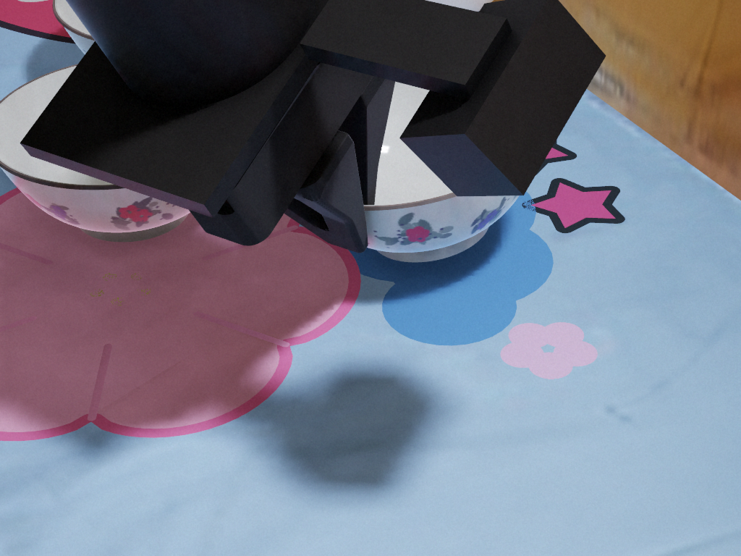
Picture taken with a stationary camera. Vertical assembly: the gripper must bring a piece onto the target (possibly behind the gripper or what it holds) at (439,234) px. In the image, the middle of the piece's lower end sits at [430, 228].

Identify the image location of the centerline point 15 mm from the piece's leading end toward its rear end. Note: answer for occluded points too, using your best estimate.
[422, 189]

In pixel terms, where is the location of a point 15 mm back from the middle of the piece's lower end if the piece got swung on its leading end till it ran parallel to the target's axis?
[429, 189]

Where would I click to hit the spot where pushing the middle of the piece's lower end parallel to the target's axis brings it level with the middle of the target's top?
[430, 243]

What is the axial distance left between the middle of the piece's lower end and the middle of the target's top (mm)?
6.1

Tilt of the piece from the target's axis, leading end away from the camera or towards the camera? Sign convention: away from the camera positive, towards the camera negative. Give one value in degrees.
-1

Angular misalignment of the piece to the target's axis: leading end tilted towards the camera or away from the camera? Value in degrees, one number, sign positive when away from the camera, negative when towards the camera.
-1

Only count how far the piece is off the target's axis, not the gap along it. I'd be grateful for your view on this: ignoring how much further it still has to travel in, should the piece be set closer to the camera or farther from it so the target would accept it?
farther

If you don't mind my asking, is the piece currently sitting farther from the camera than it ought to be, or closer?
closer

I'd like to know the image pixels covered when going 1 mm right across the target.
3.0
